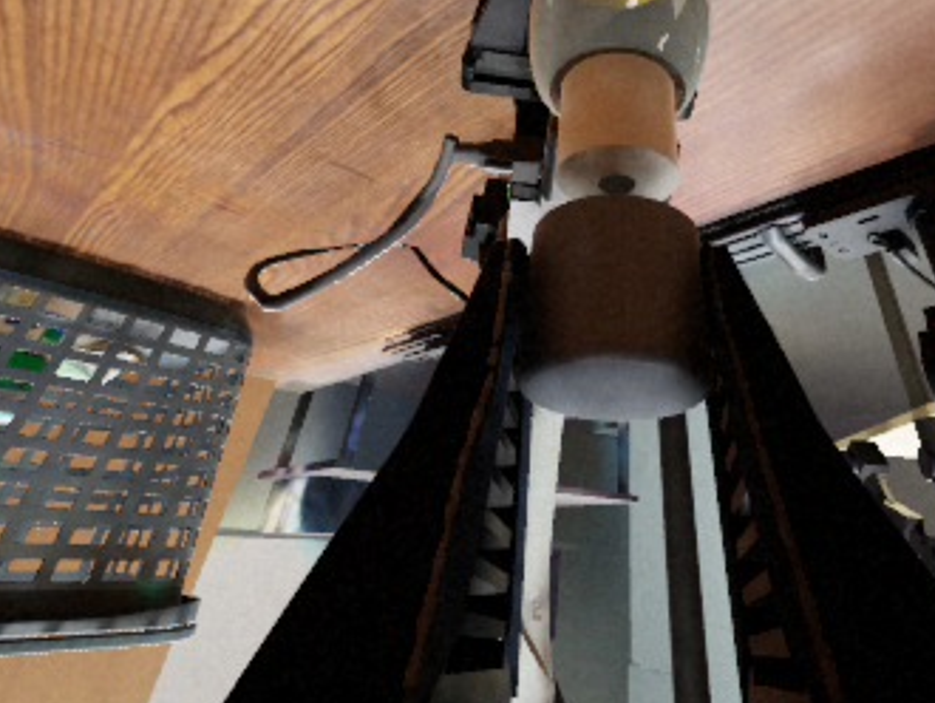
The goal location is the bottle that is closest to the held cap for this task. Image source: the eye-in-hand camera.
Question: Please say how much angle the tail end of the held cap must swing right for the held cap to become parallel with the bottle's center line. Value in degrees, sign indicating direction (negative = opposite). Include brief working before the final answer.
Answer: Leading end at (615, 243)
20 mm back along its center line: (615, 352)
If it were straight, that would be at (614, 355)
The difference has a component of 0.6 px right
At about 6.0 px/mm, that's 0.6 / 6.0 = 0.1 mm
Its tail end leans asin(0.1 / 20) = 0° that way
Answer: 0

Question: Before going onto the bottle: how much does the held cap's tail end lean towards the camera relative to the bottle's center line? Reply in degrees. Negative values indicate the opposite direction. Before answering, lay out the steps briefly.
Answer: If it were straight, the held cap would be seen about 65° from end-on
It's seen about 60° from end-on
Its tail end leans 65 - 60 = 5° towards the camera, so its leading end points away from the camera
Answer: 5

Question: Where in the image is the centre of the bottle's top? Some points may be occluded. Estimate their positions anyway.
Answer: (617, 184)

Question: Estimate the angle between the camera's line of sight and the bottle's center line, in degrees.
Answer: 59

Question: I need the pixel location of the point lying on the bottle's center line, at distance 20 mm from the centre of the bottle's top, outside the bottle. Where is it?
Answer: (616, 278)

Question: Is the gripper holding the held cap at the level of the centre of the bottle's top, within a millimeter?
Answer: No

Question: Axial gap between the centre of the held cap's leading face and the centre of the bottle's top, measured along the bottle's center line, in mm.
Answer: 13.4 mm

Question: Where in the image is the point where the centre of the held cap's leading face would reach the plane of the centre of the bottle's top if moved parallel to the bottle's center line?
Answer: (616, 182)

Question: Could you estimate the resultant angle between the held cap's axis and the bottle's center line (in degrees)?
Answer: 5
